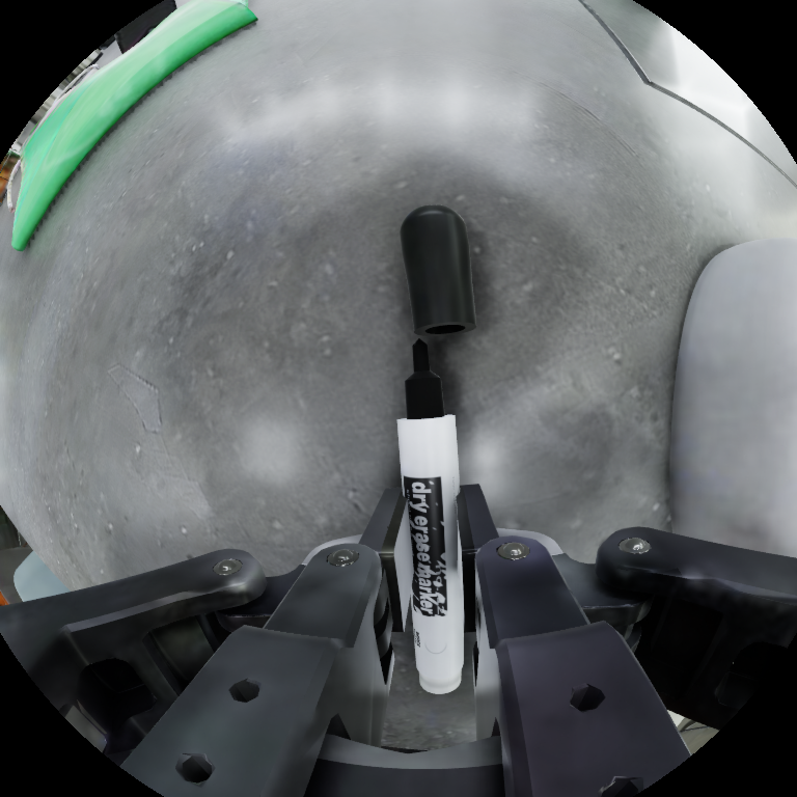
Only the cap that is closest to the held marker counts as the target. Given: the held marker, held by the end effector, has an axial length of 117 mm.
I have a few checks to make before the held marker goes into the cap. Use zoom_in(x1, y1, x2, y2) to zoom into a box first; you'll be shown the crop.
zoom_in(370, 270, 520, 420)
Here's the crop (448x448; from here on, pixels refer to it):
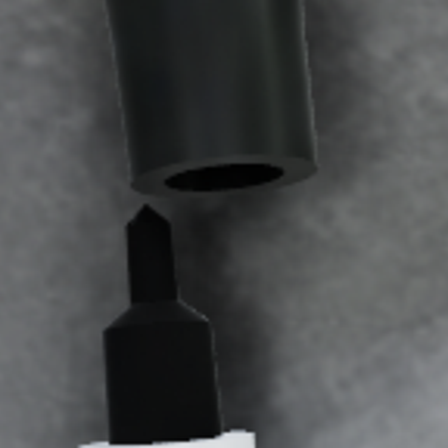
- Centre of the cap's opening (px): (224, 178)
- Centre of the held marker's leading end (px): (145, 203)
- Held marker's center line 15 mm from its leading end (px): (160, 371)
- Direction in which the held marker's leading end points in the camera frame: [-0.08, -1.00, 0.01]
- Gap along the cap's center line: 0.001 m
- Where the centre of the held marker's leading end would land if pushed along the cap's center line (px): (144, 188)
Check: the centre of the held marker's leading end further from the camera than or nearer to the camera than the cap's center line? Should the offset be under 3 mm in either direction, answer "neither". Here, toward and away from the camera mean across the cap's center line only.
neither
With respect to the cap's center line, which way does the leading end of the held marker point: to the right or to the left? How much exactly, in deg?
0°
